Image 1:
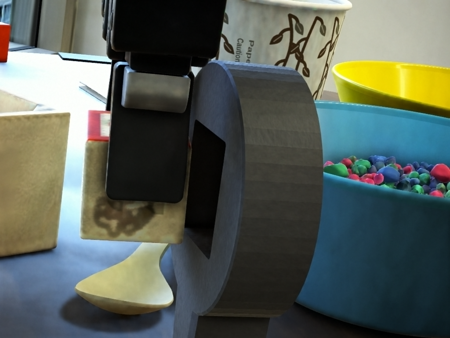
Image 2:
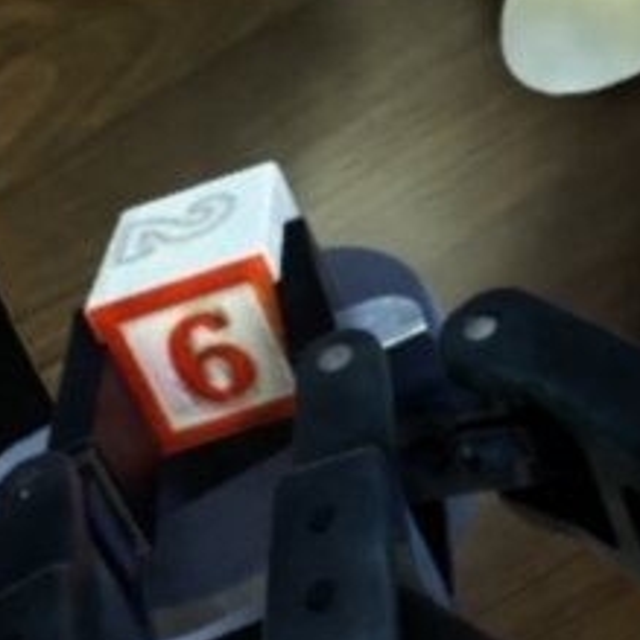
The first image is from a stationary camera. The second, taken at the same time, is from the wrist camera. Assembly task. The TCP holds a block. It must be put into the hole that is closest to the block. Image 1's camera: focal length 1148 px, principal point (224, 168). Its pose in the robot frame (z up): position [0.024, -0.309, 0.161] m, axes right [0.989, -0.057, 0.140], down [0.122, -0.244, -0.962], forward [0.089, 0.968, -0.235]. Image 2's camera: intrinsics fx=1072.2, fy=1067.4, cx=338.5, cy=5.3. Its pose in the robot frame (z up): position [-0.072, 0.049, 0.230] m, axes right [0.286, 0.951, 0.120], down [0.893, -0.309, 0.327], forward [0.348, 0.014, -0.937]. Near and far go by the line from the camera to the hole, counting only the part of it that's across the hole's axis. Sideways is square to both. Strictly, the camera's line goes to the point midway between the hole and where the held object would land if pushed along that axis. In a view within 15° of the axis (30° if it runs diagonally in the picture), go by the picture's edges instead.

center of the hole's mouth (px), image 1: (202, 187)
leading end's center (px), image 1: (183, 178)
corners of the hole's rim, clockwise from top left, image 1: (195, 116), (226, 143), (209, 262), (180, 226)
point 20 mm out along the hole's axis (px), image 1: (135, 182)
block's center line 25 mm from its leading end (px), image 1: (98, 173)
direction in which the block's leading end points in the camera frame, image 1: [0.99, 0.06, 0.13]
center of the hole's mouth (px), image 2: (241, 398)
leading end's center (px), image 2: (254, 370)
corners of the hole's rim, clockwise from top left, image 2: (161, 380), (315, 294), (338, 420), (155, 522)
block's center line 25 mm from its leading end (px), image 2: (197, 251)
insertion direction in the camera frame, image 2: [0.49, 0.80, 0.34]
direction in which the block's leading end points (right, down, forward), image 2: [0.35, 0.89, 0.30]
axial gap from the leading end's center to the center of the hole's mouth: 4 mm
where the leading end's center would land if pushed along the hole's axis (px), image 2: (267, 388)
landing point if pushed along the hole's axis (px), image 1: (198, 179)
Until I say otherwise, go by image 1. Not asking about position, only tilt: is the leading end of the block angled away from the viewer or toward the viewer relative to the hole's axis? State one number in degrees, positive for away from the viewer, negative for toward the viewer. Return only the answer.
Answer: -10
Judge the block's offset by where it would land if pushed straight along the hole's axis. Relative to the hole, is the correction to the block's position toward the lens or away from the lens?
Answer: Toward the lens
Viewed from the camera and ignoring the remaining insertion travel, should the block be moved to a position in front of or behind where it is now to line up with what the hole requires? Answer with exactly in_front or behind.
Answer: in_front
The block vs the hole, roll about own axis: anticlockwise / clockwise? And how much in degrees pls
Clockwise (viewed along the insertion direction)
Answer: clockwise, 7°
